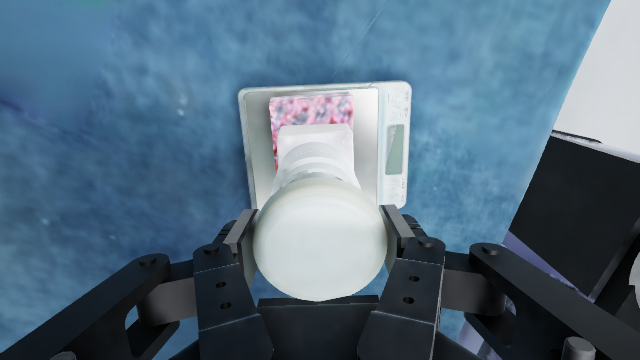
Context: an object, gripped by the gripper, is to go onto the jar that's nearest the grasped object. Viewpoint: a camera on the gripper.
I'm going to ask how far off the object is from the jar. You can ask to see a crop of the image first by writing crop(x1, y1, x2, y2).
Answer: crop(190, 120, 430, 360)
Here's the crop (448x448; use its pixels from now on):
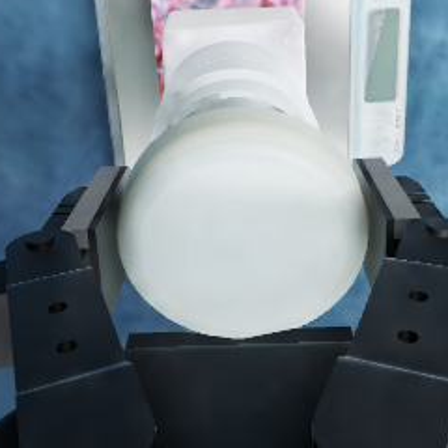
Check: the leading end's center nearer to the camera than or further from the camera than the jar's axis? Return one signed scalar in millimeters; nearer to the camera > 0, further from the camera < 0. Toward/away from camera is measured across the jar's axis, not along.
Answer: 0.3
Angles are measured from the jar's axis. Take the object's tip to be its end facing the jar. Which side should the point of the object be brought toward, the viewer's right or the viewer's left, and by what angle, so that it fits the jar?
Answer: The viewer's left, 2°
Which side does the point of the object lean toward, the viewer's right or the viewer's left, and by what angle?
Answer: The viewer's right, 2°
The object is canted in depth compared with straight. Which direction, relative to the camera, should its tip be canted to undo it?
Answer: Away from the camera
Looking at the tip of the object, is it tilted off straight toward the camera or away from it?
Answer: Toward
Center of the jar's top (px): (237, 167)
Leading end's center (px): (242, 213)
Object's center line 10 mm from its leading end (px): (242, 239)
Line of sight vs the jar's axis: 25 degrees
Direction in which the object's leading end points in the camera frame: [-0.01, -0.42, 0.91]
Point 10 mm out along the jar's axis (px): (238, 183)
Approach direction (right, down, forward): [-0.04, -0.34, 0.94]
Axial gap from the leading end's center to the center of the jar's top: 26.2 mm
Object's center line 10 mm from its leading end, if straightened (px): (244, 236)
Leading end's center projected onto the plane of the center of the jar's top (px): (238, 166)
